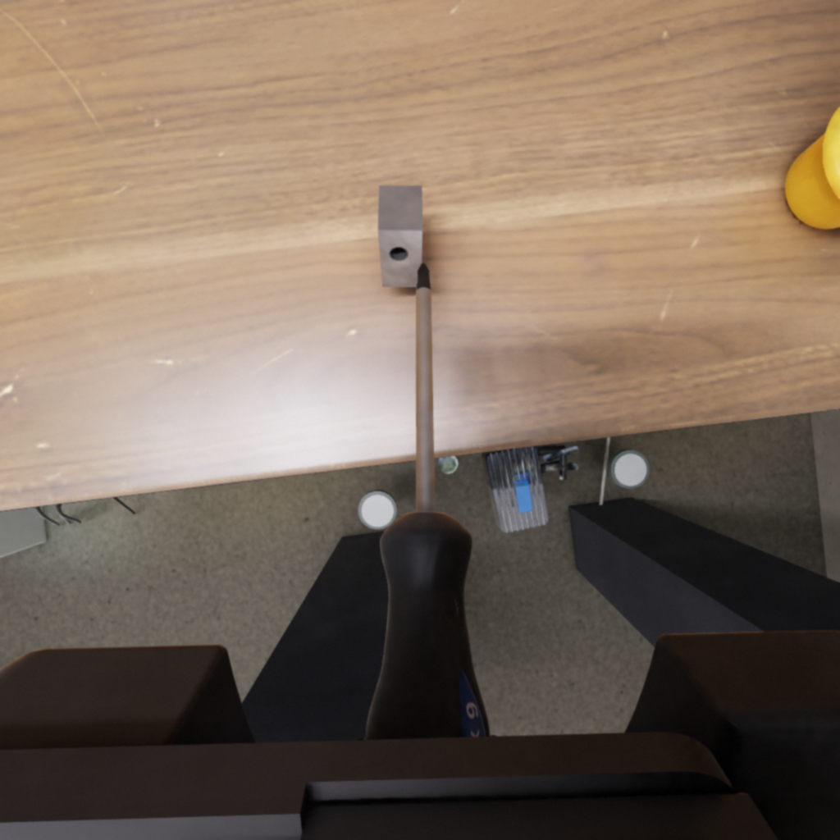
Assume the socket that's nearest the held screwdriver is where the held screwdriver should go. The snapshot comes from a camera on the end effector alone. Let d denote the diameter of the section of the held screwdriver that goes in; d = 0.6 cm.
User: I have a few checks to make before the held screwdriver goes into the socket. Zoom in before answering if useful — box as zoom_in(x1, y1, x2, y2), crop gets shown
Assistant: zoom_in(370, 200, 490, 320)
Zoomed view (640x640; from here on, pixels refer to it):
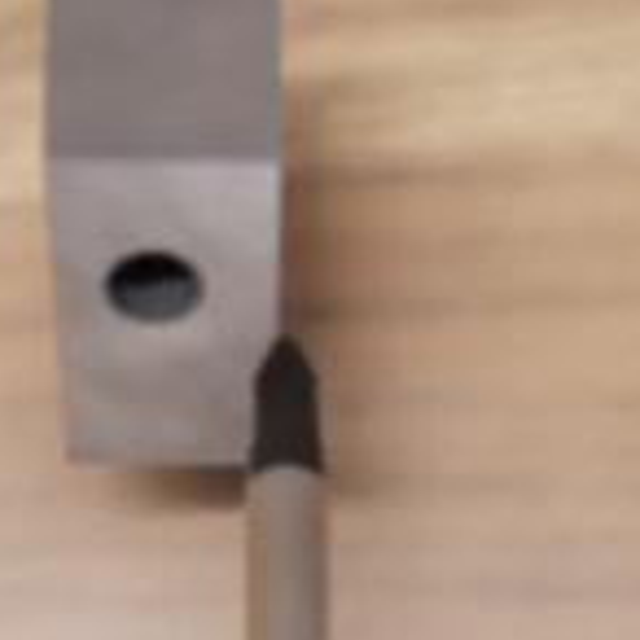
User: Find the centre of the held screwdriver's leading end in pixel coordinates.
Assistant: x=285, y=342
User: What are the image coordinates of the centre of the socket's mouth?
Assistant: x=153, y=287
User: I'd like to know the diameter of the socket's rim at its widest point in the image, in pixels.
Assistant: 90
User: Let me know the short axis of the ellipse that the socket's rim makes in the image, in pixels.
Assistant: 65
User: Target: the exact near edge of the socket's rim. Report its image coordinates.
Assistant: x=152, y=253
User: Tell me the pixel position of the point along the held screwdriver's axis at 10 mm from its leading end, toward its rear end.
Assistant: x=285, y=449
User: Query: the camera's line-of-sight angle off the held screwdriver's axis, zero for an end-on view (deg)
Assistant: 49
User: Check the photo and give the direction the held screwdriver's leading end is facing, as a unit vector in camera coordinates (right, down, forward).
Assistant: [0.00, -0.91, 0.41]
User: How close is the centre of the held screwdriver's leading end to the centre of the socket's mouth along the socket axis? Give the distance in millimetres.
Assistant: 2.3 mm
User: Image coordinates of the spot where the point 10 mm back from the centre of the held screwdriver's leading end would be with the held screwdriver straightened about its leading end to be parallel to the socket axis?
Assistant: x=287, y=447
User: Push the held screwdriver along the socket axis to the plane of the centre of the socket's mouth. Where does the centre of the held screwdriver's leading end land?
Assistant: x=284, y=319
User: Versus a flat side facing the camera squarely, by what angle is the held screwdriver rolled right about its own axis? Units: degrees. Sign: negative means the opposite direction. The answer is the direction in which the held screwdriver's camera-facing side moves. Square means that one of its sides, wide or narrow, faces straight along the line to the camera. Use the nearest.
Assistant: 1
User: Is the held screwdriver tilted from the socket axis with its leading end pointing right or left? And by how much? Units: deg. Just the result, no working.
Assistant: 1 degree right
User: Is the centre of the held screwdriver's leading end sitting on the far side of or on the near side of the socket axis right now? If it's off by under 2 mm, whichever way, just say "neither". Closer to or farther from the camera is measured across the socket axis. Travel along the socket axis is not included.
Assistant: far side
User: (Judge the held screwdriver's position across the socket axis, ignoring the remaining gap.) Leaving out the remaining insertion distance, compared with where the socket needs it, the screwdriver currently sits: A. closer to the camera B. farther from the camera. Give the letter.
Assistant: B
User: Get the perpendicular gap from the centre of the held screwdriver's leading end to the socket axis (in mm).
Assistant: 10.3
